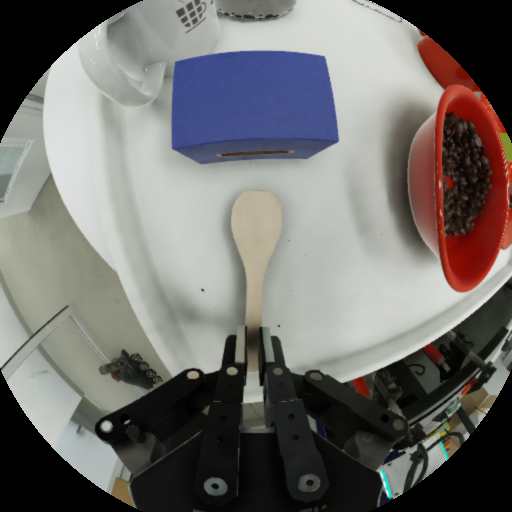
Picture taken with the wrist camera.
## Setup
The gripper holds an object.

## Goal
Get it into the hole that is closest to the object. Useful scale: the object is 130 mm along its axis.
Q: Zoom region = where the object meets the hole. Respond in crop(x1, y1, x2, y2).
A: crop(110, 90, 420, 400)
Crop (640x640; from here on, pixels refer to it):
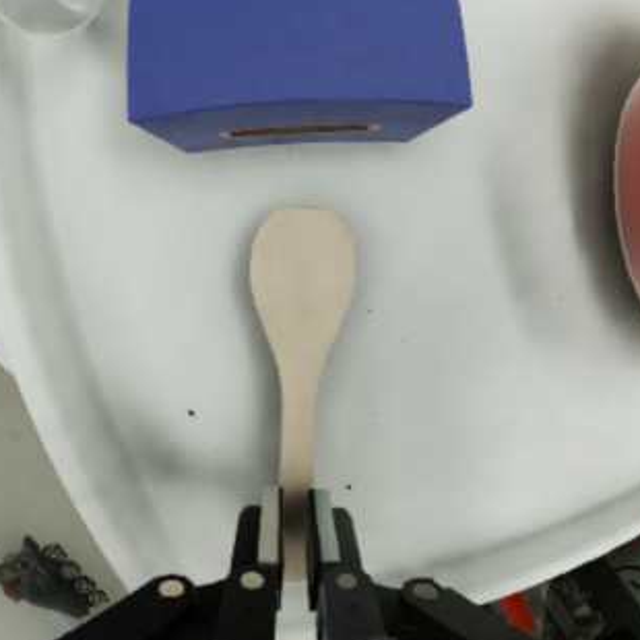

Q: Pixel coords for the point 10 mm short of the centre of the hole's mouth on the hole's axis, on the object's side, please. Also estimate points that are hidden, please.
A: (303,167)

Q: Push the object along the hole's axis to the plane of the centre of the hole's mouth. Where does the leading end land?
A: (301,138)

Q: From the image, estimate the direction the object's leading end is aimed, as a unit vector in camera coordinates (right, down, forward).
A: [0.03, -0.98, -0.18]

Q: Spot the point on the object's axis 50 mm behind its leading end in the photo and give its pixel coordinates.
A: (299,379)

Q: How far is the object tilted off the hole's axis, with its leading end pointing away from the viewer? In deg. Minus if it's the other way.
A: 8

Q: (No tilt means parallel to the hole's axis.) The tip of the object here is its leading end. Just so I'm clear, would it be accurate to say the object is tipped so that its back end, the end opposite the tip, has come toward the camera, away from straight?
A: Yes

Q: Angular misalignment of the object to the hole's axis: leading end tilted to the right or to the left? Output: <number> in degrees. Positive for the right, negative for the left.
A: 5

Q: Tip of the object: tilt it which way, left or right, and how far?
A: 5° to the left

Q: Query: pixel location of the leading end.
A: (305,206)

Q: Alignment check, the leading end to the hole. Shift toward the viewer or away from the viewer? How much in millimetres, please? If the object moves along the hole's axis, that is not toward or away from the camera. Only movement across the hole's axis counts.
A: Can't tell exactly from this view: probably between 19.0 mm toward and 7.0 mm toward. A closer look or another angle would help.

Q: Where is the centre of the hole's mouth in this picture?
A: (300,130)
